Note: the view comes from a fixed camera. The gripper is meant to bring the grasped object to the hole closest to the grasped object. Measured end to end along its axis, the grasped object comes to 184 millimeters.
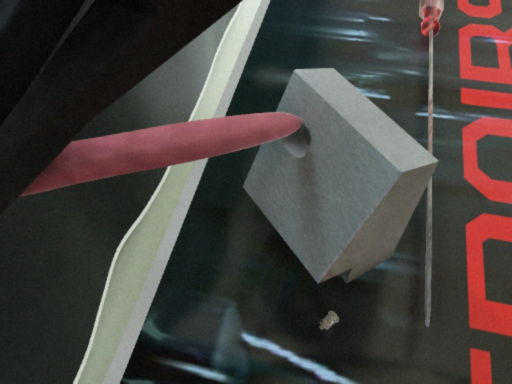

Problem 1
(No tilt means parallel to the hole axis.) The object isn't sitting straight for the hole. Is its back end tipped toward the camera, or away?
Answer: Away
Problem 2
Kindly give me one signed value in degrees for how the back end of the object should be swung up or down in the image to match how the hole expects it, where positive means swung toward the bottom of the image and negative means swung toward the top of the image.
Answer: -2°
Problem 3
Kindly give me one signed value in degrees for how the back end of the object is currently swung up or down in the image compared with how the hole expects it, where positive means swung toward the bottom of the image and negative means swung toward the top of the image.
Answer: +2°
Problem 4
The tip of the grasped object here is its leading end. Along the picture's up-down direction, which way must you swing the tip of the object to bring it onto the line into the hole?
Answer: Downward
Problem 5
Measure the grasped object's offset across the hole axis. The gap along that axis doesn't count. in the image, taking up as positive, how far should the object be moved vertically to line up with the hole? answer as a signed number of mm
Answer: -5.5 mm
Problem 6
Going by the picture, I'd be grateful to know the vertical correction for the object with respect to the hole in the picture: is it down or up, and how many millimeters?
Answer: Down, 5.5 mm
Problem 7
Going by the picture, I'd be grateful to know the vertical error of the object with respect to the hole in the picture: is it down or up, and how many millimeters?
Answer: Up, 5.5 mm
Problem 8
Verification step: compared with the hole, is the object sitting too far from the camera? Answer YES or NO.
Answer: NO
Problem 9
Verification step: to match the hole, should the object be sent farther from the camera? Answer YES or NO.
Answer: YES
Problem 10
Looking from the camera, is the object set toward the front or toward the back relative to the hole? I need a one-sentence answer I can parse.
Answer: It is set toward the front.
